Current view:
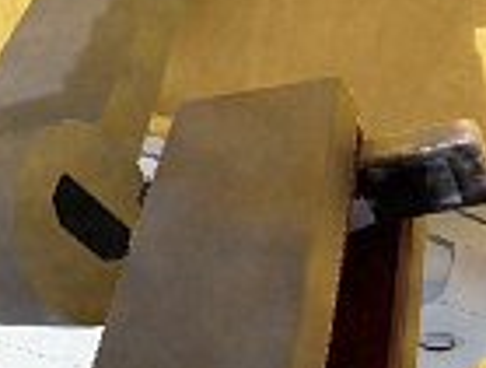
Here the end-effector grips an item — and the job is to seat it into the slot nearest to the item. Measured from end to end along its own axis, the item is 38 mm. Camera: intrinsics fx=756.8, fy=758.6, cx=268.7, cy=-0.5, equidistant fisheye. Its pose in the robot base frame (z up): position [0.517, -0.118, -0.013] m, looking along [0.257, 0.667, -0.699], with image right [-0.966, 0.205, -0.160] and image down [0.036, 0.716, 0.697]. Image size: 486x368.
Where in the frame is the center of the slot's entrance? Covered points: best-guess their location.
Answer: (91, 223)
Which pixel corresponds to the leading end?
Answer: (160, 218)
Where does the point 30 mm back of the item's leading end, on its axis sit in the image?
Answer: (415, 178)
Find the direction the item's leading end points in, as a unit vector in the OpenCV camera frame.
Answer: [-0.90, 0.25, 0.37]
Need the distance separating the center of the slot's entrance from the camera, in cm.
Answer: 8.9 cm
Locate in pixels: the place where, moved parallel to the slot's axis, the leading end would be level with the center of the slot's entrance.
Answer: (116, 223)
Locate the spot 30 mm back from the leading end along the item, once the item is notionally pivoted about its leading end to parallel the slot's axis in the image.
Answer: (407, 181)
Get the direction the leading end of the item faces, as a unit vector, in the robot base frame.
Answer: [0.97, 0.24, 0.06]
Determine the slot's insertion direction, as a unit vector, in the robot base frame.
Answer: [0.95, 0.31, 0.00]
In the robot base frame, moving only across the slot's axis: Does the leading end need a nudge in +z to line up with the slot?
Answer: Yes
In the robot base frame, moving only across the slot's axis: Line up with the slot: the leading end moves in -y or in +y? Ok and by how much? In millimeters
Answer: -y, 4 mm
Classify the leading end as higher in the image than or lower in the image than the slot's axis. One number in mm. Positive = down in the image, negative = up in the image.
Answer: 0
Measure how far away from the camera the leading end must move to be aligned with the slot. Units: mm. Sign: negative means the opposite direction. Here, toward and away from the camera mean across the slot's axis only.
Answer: -4
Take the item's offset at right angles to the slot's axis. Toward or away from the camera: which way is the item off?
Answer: Away from the camera
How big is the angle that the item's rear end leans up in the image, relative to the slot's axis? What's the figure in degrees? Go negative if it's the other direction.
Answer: 0
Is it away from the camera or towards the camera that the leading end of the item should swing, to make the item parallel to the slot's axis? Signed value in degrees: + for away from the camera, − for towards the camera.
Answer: 5
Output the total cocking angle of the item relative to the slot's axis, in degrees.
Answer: 5 degrees
